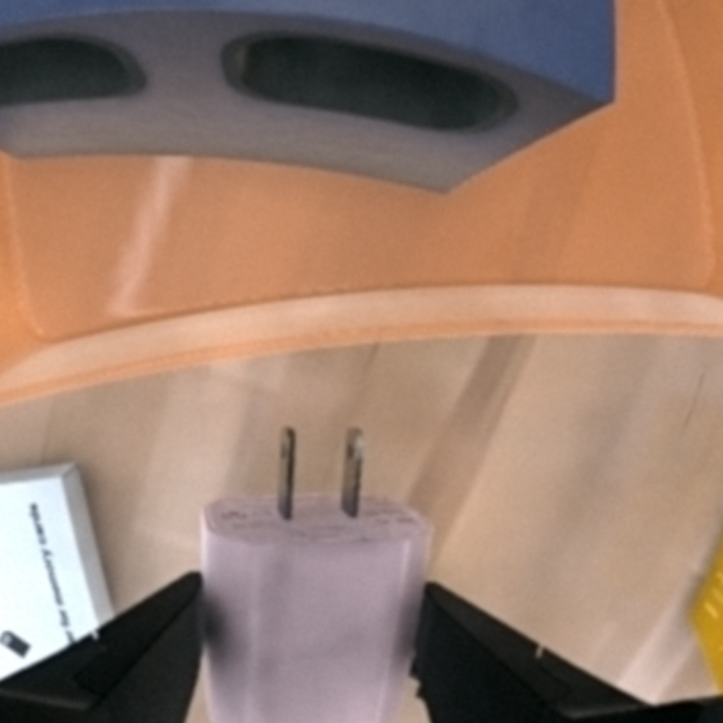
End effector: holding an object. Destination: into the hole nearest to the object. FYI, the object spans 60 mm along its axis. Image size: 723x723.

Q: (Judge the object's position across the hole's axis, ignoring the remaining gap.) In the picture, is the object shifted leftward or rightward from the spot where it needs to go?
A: It's shifted rightward.
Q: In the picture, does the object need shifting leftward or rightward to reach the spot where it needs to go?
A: It needs shifting leftward.
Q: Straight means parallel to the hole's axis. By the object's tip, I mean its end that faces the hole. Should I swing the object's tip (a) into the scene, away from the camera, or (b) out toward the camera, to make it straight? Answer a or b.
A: b
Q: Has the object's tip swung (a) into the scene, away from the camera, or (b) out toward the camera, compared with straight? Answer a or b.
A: a
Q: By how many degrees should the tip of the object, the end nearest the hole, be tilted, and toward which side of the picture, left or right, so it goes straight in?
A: 6° to the right
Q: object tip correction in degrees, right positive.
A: 6
